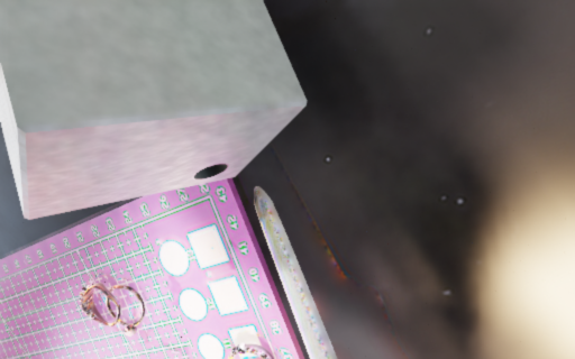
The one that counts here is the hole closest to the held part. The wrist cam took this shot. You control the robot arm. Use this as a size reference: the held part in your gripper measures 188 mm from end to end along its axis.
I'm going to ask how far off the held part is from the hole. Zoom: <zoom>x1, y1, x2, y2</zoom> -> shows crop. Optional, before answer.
<zoom>130, 60, 410, 340</zoom>
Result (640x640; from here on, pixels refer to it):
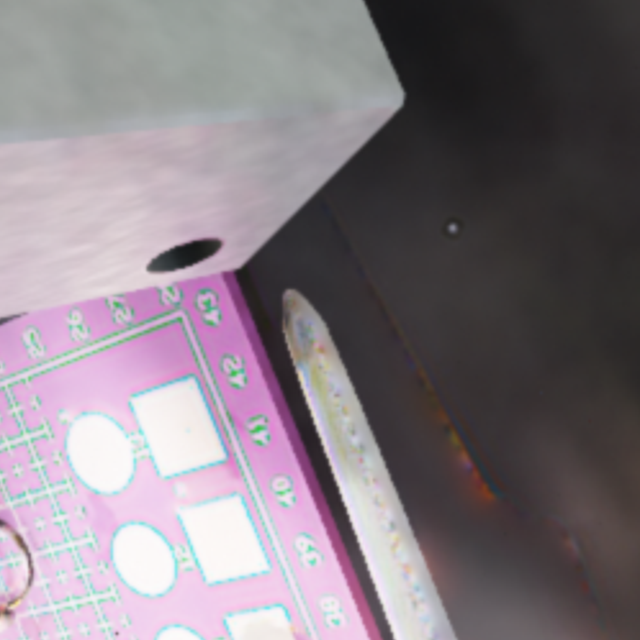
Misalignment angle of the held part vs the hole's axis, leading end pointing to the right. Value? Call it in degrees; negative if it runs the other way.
1
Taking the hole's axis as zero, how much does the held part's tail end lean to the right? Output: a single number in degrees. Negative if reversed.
-1
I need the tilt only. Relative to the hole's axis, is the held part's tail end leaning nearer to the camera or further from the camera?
nearer
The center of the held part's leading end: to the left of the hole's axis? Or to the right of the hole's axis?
right
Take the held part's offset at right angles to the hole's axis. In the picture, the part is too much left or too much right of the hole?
Too much right
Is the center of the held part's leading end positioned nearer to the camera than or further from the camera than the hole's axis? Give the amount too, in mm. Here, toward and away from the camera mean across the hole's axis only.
0.9 mm nearer
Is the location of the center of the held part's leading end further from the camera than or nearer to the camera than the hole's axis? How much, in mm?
0.9 mm nearer
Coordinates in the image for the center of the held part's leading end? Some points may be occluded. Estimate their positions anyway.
(289,290)
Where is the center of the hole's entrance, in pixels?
(184,256)
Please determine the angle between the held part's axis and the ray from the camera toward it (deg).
66
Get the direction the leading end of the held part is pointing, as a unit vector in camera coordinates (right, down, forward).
[-0.35, -0.85, 0.39]
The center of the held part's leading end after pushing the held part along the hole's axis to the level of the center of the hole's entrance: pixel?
(263,224)
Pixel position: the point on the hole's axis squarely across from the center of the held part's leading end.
(208,322)
